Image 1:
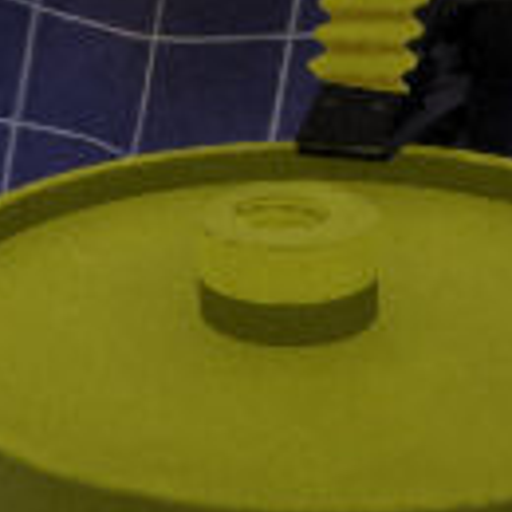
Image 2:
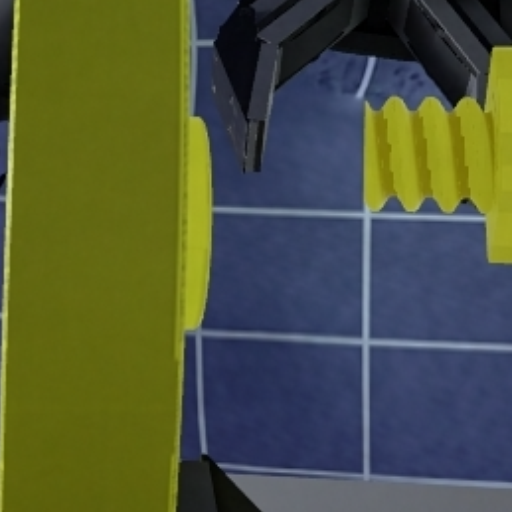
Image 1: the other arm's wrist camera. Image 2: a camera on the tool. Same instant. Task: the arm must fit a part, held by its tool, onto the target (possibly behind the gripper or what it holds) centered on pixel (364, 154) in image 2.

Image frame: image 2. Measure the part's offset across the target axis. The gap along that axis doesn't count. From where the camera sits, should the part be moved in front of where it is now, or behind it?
in front

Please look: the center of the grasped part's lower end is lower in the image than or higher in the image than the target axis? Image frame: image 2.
lower

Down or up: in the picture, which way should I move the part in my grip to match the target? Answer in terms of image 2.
up

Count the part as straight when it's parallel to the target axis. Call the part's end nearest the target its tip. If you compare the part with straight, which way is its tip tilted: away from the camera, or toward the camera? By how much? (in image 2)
Away from the camera, 15 degrees

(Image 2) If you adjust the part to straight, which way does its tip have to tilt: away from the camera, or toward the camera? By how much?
Toward the camera, 15 degrees
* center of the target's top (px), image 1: [362, 84]
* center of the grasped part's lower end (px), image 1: [284, 212]
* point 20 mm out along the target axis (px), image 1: [346, 174]
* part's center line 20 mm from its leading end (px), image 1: [286, 291]
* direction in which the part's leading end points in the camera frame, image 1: [-0.10, -0.95, -0.31]
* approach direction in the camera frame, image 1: [0.12, -0.98, -0.18]
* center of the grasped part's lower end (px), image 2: [198, 222]
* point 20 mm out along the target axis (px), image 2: [260, 152]
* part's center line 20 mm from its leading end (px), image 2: [96, 220]
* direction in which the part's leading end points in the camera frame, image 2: [0.99, 0.03, 0.12]
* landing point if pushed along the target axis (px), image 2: [364, 226]
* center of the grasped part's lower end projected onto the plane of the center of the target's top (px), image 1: [308, 74]

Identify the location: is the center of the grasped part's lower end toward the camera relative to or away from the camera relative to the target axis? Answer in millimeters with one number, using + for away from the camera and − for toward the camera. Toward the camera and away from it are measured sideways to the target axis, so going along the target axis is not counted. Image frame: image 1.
+7.5

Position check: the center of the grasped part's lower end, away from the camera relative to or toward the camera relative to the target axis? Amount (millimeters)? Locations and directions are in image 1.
7.5 mm away
